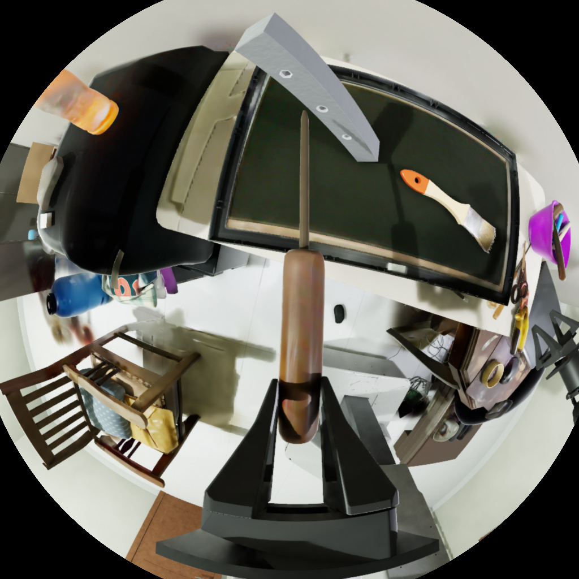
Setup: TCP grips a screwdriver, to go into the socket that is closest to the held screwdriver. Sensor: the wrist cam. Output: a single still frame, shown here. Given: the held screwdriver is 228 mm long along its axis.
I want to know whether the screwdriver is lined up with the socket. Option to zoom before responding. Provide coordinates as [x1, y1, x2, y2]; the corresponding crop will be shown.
[250, 60, 350, 160]
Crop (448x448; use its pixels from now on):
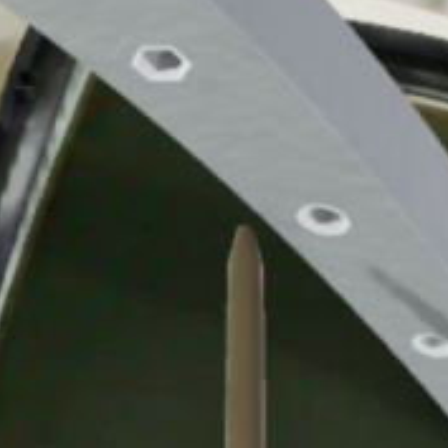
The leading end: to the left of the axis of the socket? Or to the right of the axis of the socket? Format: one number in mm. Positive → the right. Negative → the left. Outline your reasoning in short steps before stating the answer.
Leading end at (245, 229), socket at (323, 220)
Gap along the axis ≈ 12.8 mm
Pushed straight in, it lands at (257, 176)
Its miss has a component of 74.1 px to the left
Scale that way ≈ 5.91 px/mm
Offset = 74.1 / 5.91 = 12.5 mm
So: -12.5
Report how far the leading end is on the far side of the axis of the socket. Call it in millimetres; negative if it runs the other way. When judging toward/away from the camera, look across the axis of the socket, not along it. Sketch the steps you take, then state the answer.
Leading end at (245, 229), socket at (323, 220)
Gap along the axis ≈ 12.8 mm
Pushed straight in, it lands at (257, 176)
Its miss has a component of 30.3 px nearer to the camera
Scale that way ≈ 3.3 px/mm
Offset = 30.3 / 3.3 = 9.2 mm
So: -9.2
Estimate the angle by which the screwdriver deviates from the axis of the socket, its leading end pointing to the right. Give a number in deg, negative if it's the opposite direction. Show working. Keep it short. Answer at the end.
Leading end at (245, 229)
30 mm back along its center line: (245, 360)
If it were straight, that would be at (213, 373)
The difference has a component of 30.4 px to the right
At about 6.69 px/mm, that's 30.4 / 6.69 = 4.5 mm
Its back end leans asin(4.5 / 30) = 9° that way, so its leading end points to the left
So: -9
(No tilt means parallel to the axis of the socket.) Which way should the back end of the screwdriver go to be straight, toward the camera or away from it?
Away from the camera, by 10°.
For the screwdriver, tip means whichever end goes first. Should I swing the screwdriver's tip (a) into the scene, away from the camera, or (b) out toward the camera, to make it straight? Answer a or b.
b
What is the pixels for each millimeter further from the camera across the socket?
3.2
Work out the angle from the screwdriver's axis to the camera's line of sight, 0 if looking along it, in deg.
44°
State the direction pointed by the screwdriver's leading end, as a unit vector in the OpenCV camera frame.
[0.03, -1.00, -0.01]
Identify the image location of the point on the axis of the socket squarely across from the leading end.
(313, 272)
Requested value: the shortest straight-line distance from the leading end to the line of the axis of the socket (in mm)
15.5 mm
